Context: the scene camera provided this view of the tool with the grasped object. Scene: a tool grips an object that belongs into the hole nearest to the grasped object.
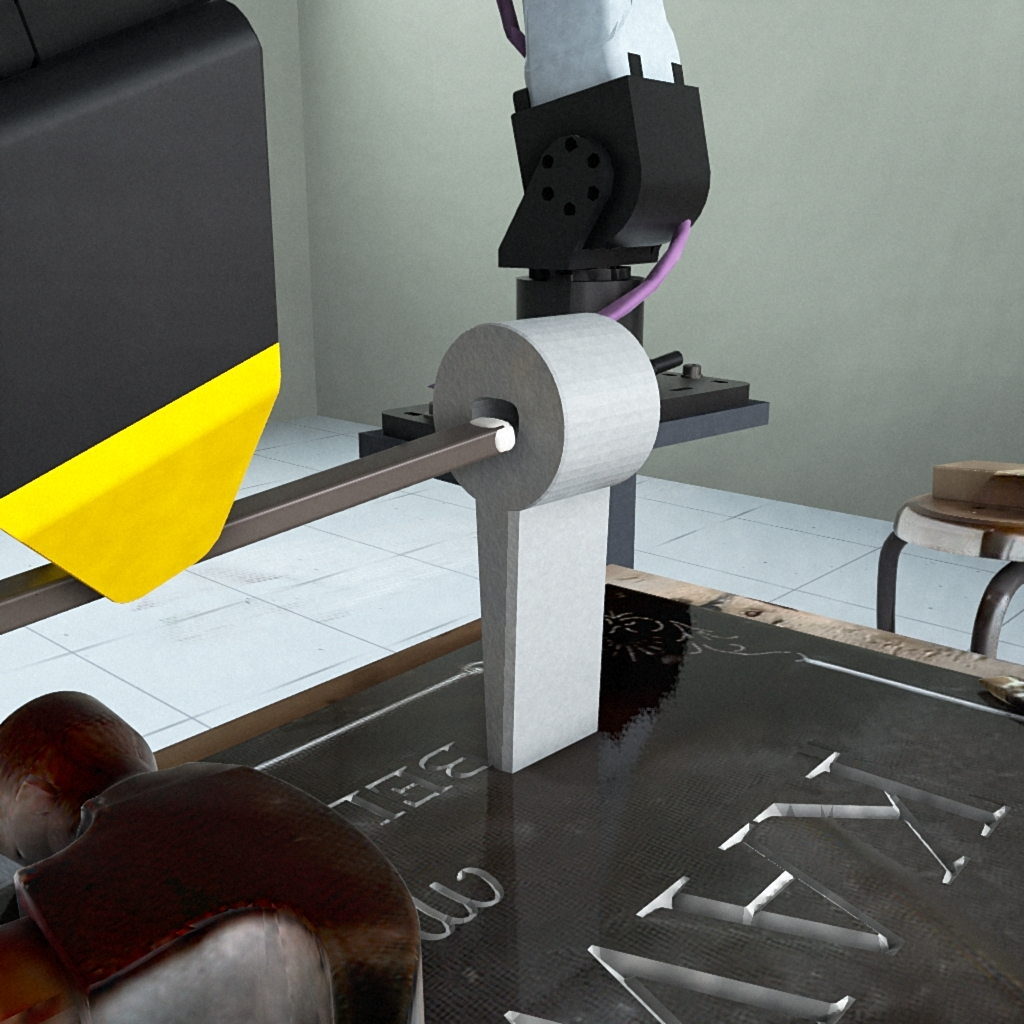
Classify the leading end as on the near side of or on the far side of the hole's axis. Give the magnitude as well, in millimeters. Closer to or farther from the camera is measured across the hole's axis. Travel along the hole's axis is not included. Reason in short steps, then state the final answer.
Leading end at [501, 431], hole at [495, 419]
Gap along the axis ≈ 2.9 mm
Pushed straight in, it lands at [513, 429]
Its miss has a component of 16.2 px to the near side
Scale that way ≈ 4.11 px/mm
Offset = 16.2 / 4.11 = 3.9 mm
Final answer: 3.9 mm to the near side

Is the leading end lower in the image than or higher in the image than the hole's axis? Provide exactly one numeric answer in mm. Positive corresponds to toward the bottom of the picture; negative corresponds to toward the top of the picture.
2.2

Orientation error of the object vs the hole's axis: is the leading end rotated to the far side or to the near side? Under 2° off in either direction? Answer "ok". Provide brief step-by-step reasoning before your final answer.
Leading end at [501, 431]
50 mm back along its center line: [226, 527]
If it were straight, that would be at [240, 483]
The difference has a component of 29.6 px to the far side
At about 3.72 px/mm, that's 29.6 / 3.72 = 8.0 mm
Its back end leans asin(8.0 / 50) = 9° that way, so its leading end points to the near side
Final answer: near side

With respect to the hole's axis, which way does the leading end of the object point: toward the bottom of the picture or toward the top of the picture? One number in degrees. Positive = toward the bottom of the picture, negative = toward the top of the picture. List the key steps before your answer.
Leading end at [501, 431]
50 mm back along its center line: [226, 527]
If it were straight, that would be at [240, 483]
The difference has a component of 41.6 px toward the bottom of the picture
At about 7.21 px/mm, that's 41.6 / 7.21 = 5.8 mm
Its back end leans asin(5.8 / 50) = 7° that way, so its leading end points toward the top of the picture
Final answer: -7
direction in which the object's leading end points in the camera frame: [0.77, -0.31, 0.55]
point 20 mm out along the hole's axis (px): [405, 436]
